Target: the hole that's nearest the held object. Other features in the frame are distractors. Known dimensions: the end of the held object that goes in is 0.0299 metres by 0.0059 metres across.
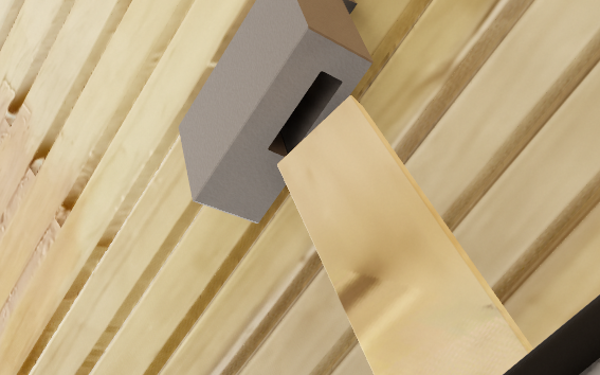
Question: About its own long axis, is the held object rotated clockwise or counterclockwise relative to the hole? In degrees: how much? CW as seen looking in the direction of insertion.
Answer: 15 degrees clockwise
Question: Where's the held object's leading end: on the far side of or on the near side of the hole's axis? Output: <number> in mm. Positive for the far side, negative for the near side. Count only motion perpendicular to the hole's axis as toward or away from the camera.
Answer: -7.4
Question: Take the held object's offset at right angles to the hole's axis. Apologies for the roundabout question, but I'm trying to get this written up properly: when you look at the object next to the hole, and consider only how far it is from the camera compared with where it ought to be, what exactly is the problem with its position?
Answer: It's too close to the camera
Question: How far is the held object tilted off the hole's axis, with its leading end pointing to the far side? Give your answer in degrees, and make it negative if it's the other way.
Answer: +7
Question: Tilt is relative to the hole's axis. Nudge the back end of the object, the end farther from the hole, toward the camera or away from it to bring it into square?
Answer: Away from it
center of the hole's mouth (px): x=304, y=116
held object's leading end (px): x=319, y=135
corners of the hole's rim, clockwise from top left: x=321, y=70, x=343, y=81, x=289, y=158, x=267, y=149
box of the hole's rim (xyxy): [267, 70, 343, 158]
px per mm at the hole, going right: 3.2
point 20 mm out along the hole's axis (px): x=318, y=153
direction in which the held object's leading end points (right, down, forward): [-0.38, -0.58, 0.72]
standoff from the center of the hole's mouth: 21.8 mm
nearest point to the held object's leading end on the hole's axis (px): x=319, y=157
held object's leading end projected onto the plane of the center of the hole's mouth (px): x=304, y=94
